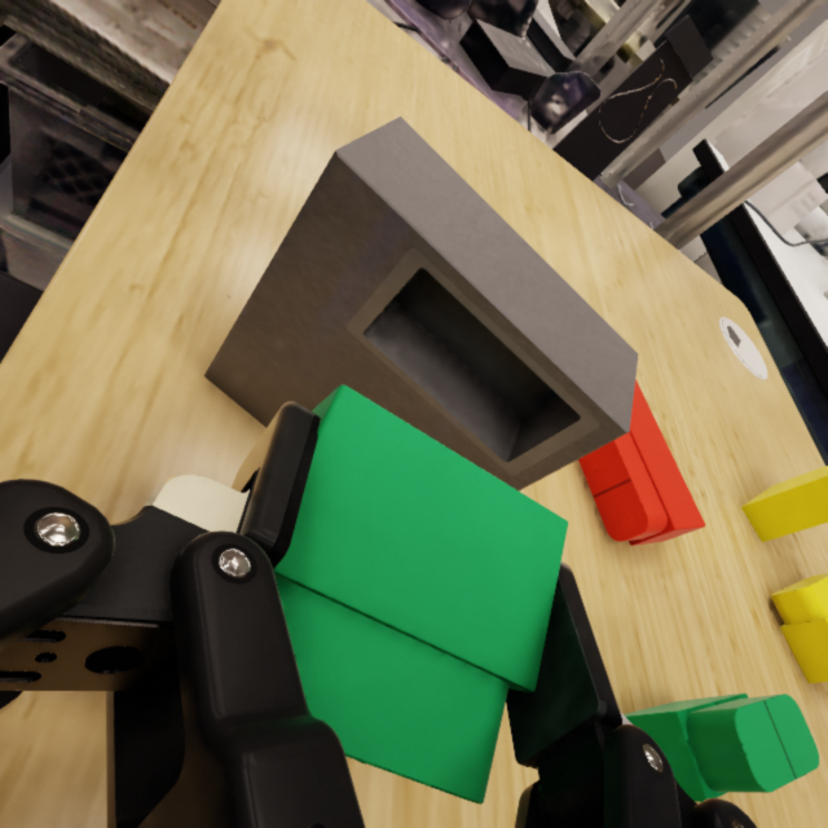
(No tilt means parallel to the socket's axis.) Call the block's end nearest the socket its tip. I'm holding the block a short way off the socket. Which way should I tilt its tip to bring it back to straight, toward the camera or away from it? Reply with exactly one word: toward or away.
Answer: away
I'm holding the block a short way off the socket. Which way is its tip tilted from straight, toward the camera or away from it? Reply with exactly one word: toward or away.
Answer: toward
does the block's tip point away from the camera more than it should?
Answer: no
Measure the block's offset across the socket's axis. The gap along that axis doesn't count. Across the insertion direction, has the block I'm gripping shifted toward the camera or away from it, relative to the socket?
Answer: It has shifted toward the camera.
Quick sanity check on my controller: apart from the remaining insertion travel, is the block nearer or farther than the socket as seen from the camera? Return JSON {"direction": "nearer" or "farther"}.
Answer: {"direction": "nearer"}
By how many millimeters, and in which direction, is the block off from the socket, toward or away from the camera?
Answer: 3.5 mm toward the camera
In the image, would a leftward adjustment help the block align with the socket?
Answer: Yes
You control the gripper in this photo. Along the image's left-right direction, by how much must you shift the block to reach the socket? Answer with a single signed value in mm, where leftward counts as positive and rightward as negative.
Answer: +2.8 mm
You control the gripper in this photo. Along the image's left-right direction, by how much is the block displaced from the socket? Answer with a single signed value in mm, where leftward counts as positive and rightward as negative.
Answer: -2.8 mm
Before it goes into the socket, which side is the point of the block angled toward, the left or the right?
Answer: It's angled toward the left.
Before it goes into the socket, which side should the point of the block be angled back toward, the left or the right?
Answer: It should be angled back toward the right.
